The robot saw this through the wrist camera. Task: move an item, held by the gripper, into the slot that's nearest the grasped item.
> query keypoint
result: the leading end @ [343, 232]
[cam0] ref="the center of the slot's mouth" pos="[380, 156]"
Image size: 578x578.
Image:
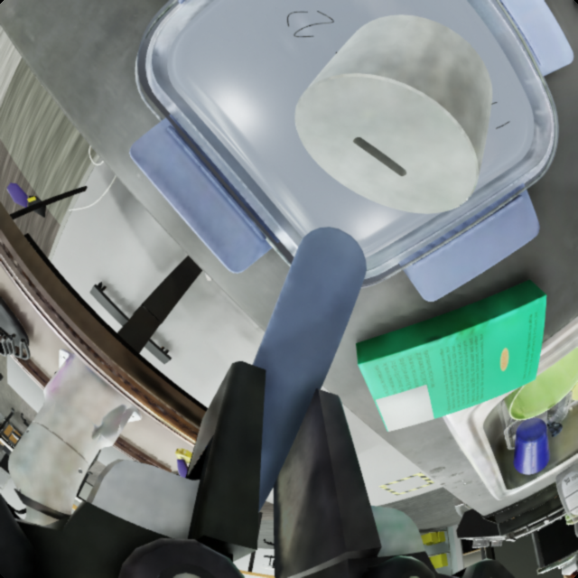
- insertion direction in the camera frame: [0.47, -0.88, 0.08]

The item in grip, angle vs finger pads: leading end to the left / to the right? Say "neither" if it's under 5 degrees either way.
neither
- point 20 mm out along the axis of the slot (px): [353, 211]
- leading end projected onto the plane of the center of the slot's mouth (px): [382, 152]
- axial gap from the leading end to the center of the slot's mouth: 28 mm

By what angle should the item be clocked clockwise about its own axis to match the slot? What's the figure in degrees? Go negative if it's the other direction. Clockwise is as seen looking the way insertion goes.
+1.0
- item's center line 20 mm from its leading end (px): [314, 307]
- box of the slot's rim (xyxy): [351, 135, 409, 177]

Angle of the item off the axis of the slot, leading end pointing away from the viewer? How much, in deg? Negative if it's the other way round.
+8.7

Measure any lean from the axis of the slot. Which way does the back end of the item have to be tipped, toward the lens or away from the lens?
Away from the lens

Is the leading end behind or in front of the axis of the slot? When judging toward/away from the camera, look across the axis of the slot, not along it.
in front

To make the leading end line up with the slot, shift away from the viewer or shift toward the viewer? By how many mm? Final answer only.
2 mm away

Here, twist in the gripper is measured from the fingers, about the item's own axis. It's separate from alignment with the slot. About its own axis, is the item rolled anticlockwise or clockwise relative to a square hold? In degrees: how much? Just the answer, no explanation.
1.1 degrees anticlockwise

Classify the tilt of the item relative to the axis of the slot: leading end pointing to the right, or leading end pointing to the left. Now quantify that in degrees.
6.1 degrees left

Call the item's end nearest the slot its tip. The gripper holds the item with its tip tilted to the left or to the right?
The tip is tilted to the left.
